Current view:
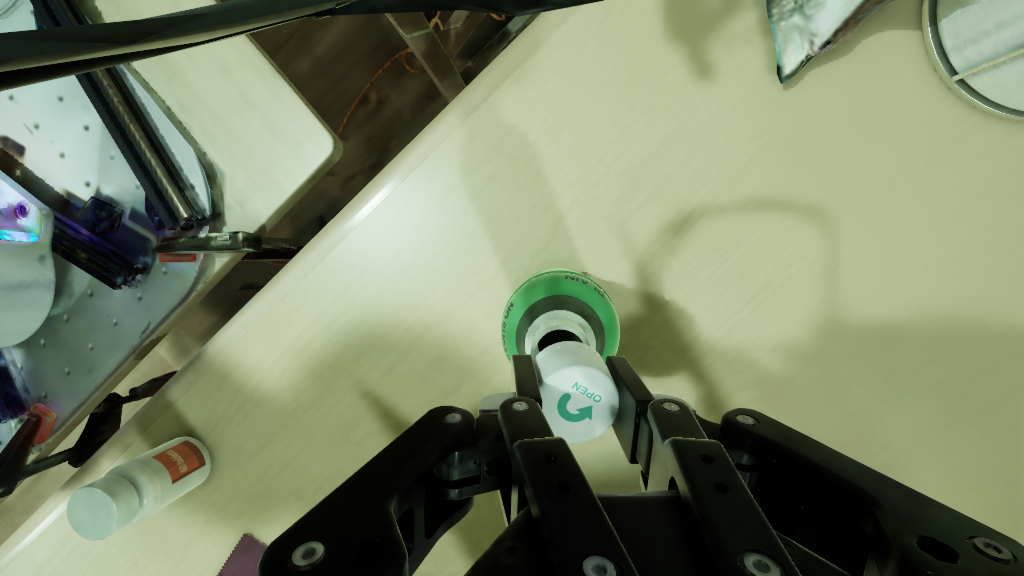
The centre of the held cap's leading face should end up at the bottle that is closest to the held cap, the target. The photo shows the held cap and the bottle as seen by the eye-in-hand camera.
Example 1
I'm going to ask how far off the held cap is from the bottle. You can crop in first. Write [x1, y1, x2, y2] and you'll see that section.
[490, 280, 660, 450]
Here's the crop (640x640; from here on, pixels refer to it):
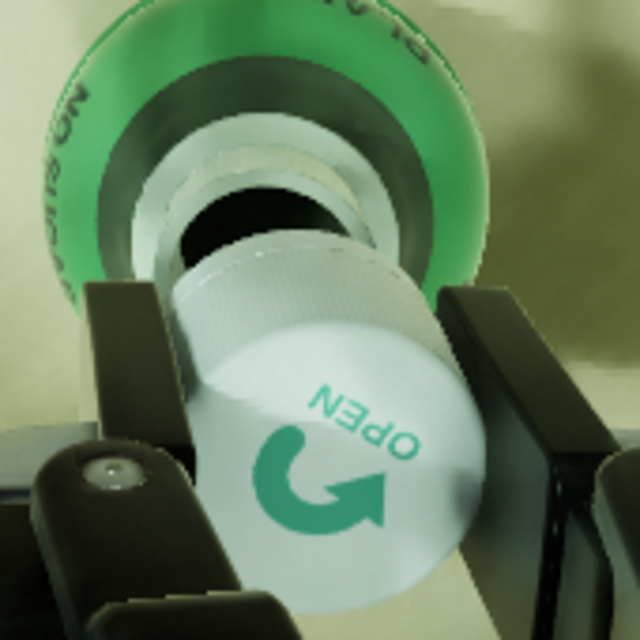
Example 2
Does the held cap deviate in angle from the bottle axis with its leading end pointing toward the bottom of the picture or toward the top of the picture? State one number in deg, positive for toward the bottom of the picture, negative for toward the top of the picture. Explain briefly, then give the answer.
Leading end at (290, 369)
20 mm back along its center line: (326, 471)
If it were straight, that would be at (296, 429)
The difference has a component of 43.0 px toward the bottom of the picture
At about 10.93 px/mm, that's 43.0 / 10.93 = 3.9 mm
Its rear end leans asin(3.9 / 20) = 11° that way, so its leading end points toward the top of the picture
=> -11
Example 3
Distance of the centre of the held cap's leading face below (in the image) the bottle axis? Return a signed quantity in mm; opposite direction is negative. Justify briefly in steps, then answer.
Leading end at (290, 369), bottle at (266, 281)
Gap along the axis ≈ 14.3 mm
Pushed straight on, it lands at (286, 334)
Its miss has a component of 53.1 px toward the bottom of the picture
Scale that way ≈ 8.95 px/mm
Offset = 53.1 / 8.95 = 5.9 mm
=> 5.9
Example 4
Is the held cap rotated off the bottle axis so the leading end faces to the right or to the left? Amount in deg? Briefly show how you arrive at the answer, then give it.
Leading end at (290, 369)
20 mm back along its center line: (326, 471)
If it were straight, that would be at (296, 429)
The difference has a component of 30.7 px to the right
At about 11.23 px/mm, that's 30.7 / 11.23 = 2.7 mm
Its rear end leans asin(2.7 / 20) = 8° that way, so its leading end points to the left
=> 8° left
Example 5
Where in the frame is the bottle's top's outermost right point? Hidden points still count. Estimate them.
(383, 283)
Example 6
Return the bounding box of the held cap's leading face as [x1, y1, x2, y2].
[141, 229, 439, 503]
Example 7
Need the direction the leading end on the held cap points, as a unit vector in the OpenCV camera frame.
[-0.04, -0.26, 0.96]
